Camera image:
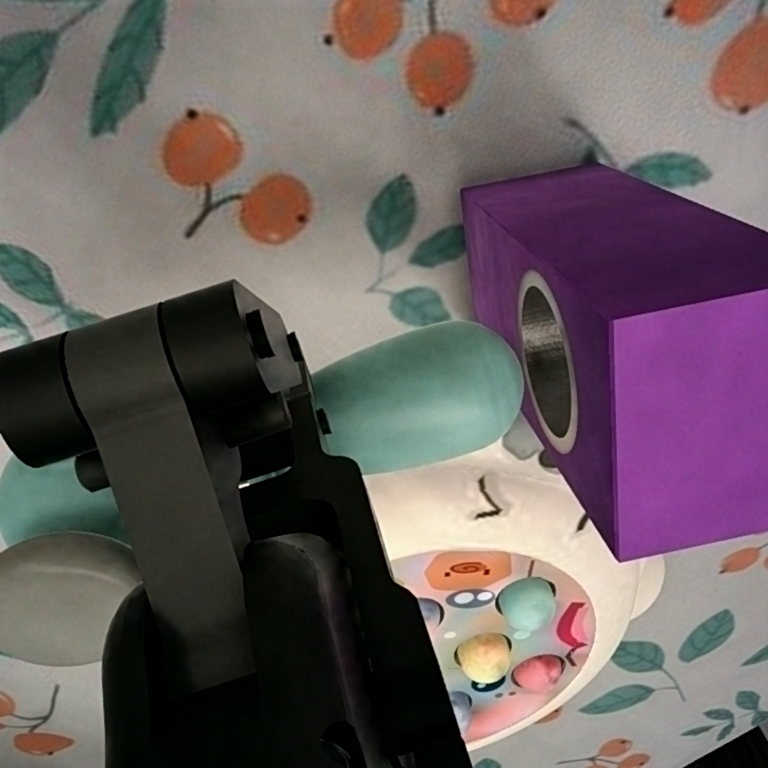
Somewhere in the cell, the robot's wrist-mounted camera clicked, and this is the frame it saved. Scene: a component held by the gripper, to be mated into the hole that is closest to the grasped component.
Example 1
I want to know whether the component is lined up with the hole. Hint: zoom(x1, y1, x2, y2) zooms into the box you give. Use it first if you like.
zoom(260, 160, 660, 560)
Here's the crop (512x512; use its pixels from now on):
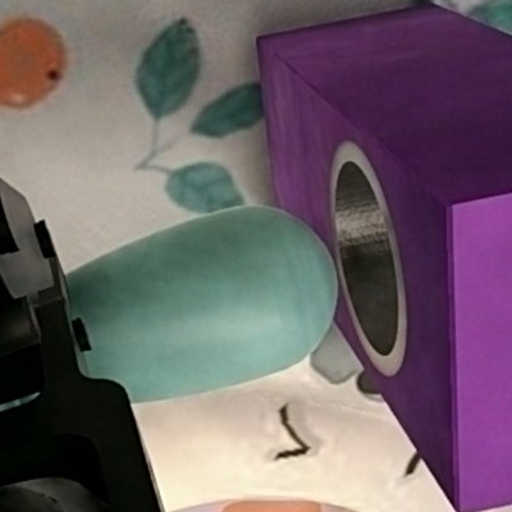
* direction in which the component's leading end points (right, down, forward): [0.96, -0.29, 0.04]
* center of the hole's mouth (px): x=364, y=259
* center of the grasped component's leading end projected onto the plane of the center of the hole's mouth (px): x=367, y=259
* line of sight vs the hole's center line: 75.2°
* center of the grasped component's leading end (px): x=332, y=266
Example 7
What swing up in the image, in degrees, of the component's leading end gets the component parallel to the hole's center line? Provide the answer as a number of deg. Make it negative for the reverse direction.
-5.2
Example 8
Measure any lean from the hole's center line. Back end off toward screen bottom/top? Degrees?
Toward screen bottom, 5.2°
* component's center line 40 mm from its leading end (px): x=133, y=326
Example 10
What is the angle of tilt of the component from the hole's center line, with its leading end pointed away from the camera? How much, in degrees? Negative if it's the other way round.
-0.4
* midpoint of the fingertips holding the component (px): x=31, y=361
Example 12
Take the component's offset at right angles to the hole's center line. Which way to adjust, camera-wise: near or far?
Far.
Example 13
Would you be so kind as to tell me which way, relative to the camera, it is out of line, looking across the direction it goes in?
Toward the camera
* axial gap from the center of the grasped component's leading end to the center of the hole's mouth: 6.9 mm
